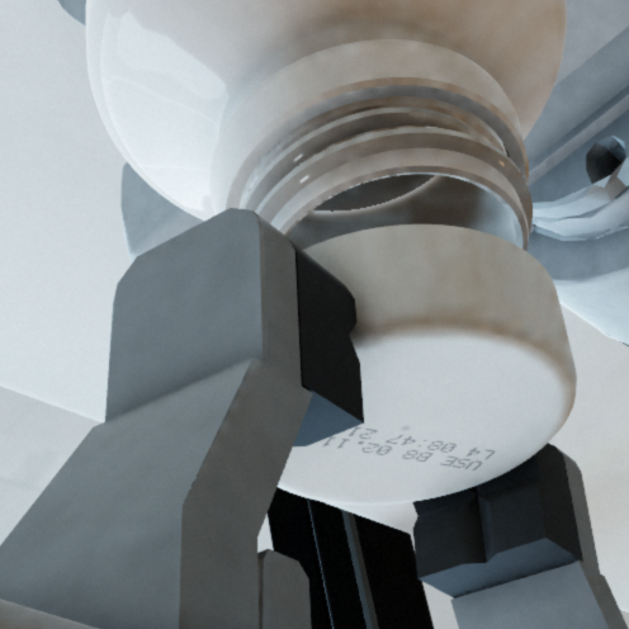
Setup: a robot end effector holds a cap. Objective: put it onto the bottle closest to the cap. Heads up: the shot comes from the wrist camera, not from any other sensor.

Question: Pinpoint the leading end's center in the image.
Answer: (392, 332)
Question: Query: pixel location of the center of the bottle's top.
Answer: (397, 270)
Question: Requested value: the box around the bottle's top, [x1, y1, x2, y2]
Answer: [257, 165, 531, 358]
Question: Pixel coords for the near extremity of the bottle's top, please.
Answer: (370, 172)
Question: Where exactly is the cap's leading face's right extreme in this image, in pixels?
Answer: (557, 298)
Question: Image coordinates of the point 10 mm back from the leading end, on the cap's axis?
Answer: (405, 405)
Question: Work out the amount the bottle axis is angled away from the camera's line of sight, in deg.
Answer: 49
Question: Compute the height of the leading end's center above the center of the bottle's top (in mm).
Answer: 8.8
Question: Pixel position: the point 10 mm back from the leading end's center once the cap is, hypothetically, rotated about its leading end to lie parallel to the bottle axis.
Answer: (411, 401)
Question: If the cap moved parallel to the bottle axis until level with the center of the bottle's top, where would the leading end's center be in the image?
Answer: (377, 276)
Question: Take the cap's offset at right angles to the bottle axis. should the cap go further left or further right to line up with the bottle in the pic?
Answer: further right
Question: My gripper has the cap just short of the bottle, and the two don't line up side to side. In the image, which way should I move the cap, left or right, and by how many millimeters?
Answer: Right, 2.4 mm
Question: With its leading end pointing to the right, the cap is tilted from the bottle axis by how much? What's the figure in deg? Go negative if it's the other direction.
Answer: 5
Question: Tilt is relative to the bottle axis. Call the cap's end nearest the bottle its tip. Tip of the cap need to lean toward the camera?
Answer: No
